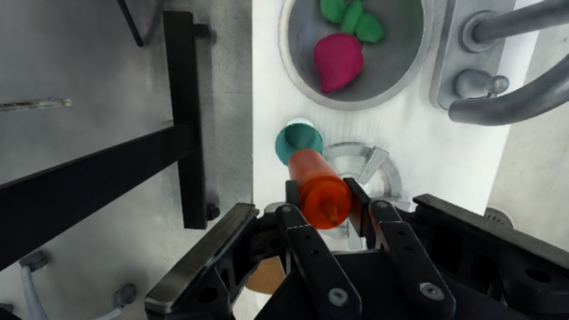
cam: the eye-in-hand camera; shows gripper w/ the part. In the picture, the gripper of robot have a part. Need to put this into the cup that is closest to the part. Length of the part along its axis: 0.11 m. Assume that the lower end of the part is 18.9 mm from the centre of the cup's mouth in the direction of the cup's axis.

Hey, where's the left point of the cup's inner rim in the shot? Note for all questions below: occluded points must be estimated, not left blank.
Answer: (276, 146)
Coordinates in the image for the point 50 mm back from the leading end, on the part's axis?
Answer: (315, 184)
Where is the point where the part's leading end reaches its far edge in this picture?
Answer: (306, 183)
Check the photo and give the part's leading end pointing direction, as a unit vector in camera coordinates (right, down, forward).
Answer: [-0.05, -0.24, 0.97]
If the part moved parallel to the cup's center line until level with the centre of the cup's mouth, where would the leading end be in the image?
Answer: (305, 160)
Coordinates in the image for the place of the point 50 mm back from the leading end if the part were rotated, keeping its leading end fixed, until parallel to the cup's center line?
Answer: (306, 187)
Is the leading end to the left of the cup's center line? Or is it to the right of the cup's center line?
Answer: Right
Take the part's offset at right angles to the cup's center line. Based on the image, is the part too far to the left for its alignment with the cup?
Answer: No
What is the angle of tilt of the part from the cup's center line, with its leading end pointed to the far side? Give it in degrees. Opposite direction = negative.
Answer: +3
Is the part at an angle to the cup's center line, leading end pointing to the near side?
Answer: No
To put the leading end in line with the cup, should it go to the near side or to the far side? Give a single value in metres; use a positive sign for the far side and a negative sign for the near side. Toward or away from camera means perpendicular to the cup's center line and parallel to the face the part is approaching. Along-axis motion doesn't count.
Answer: -0.0134
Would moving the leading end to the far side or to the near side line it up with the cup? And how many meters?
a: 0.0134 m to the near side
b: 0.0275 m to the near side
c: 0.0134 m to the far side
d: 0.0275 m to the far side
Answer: a
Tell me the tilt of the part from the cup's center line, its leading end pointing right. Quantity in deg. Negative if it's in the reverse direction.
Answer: -7
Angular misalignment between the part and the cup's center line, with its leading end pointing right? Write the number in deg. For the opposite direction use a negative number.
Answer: -7
